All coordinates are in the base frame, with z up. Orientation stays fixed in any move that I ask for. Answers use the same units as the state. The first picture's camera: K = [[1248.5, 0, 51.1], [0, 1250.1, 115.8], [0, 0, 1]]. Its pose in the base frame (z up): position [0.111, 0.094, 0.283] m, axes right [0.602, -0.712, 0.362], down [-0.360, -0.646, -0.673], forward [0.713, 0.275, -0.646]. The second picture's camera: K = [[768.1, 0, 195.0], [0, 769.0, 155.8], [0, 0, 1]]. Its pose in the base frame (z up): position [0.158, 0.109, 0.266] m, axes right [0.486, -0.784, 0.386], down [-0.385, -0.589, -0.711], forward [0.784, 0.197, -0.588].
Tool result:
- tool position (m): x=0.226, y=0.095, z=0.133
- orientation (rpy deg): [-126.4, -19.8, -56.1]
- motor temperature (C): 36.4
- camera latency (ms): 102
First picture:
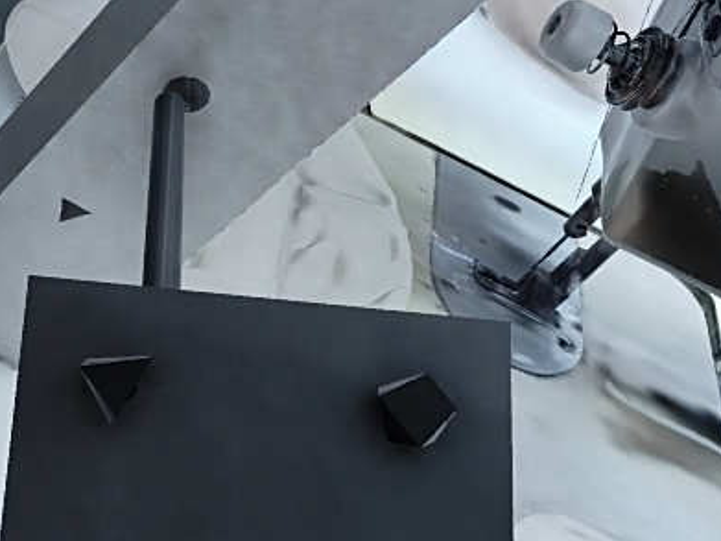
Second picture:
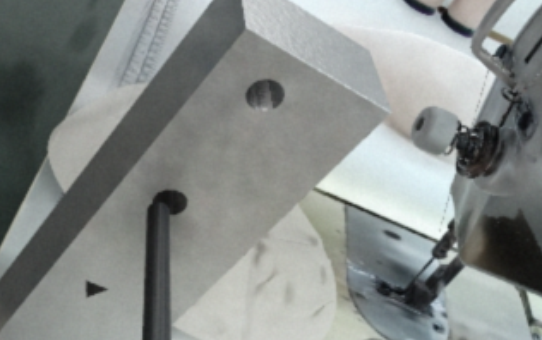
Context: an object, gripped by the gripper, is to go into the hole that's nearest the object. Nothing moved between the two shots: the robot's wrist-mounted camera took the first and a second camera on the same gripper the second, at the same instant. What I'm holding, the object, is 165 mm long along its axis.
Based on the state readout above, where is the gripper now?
x=0.226, y=0.095, z=0.133
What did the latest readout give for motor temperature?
36.4 C
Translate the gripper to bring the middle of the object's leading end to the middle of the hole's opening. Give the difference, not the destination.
x=0.005, y=-0.001, z=0.002
